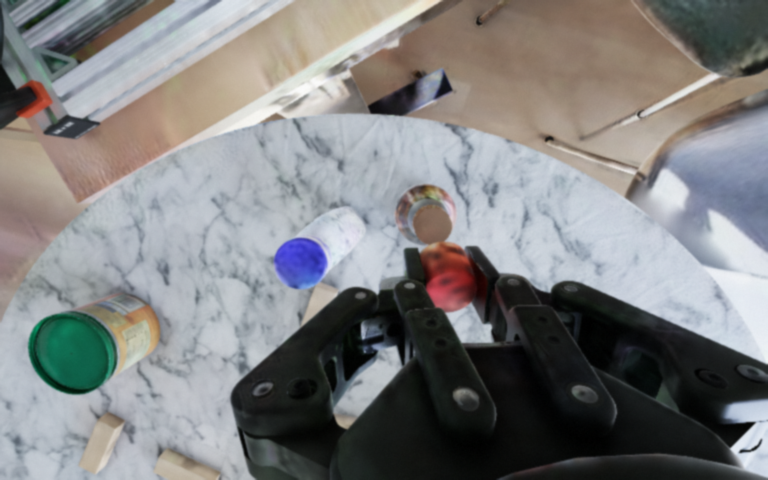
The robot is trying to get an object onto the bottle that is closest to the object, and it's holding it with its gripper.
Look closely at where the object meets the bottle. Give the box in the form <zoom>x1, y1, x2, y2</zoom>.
<zoom>340, 170, 510, 340</zoom>
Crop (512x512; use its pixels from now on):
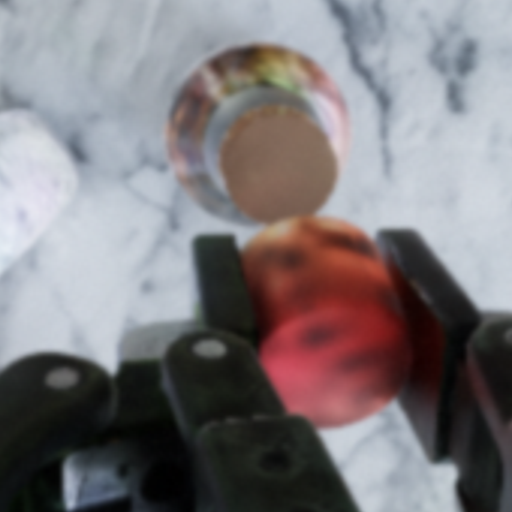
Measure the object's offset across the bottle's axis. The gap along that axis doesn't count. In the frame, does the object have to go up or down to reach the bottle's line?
It has to go up in the frame.
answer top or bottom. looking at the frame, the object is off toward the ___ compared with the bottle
bottom
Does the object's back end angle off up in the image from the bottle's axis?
no
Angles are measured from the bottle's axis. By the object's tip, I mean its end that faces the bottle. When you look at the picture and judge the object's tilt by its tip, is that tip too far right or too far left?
The tip is too far left.
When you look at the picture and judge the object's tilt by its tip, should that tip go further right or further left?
The tip should go further right.
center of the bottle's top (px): (280, 170)
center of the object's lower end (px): (304, 281)
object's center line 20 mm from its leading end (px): (329, 364)
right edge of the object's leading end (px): (383, 277)
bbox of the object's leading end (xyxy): [225, 214, 382, 342]
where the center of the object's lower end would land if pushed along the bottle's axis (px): (290, 250)
